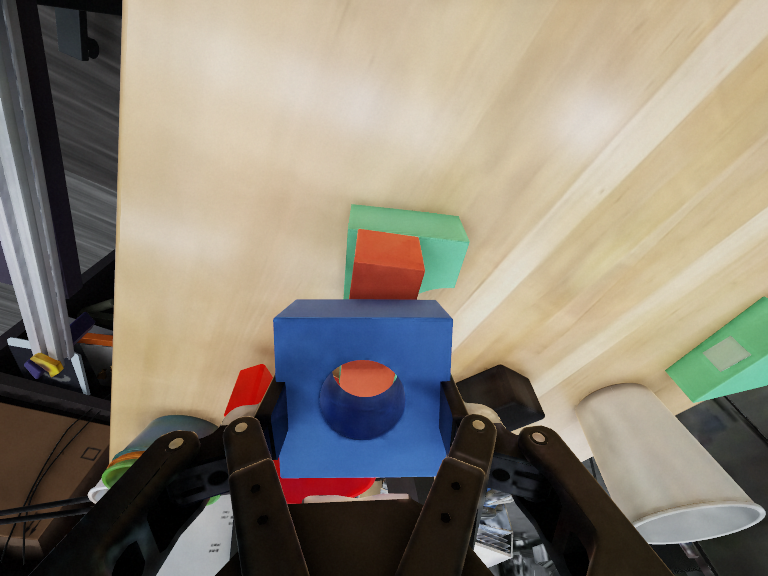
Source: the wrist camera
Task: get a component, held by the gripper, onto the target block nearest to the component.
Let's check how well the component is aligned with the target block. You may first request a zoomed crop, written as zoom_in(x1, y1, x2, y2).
zoom_in(130, 110, 570, 550)
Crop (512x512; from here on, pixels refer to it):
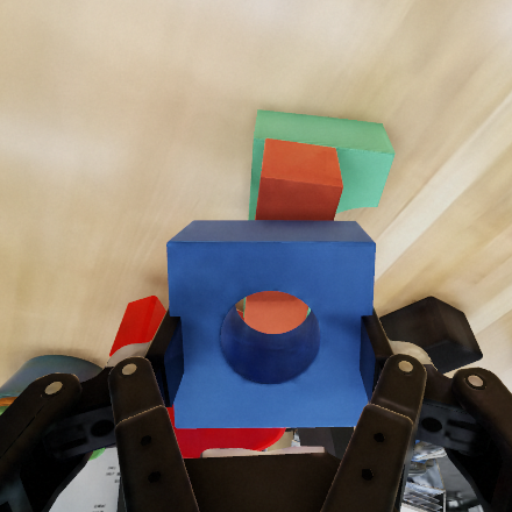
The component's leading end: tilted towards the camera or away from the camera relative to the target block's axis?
away
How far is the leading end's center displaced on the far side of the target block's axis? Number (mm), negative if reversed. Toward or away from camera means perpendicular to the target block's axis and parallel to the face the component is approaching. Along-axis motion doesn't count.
-21.6
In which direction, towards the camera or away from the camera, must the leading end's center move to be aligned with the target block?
away
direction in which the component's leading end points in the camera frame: [-0.03, -0.17, 0.98]
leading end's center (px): [274, 297]
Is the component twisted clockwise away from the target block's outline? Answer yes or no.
No
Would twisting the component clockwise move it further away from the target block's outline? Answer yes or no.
No
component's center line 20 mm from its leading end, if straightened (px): [273, 334]
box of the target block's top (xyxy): [238, 177, 344, 367]
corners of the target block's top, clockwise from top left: [257, 177], [344, 187], [294, 367], [238, 363]
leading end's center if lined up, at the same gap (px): [279, 325]
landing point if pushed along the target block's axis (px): [276, 266]
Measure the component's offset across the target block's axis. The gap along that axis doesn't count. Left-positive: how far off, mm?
2.7 mm
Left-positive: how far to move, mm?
-2.7 mm
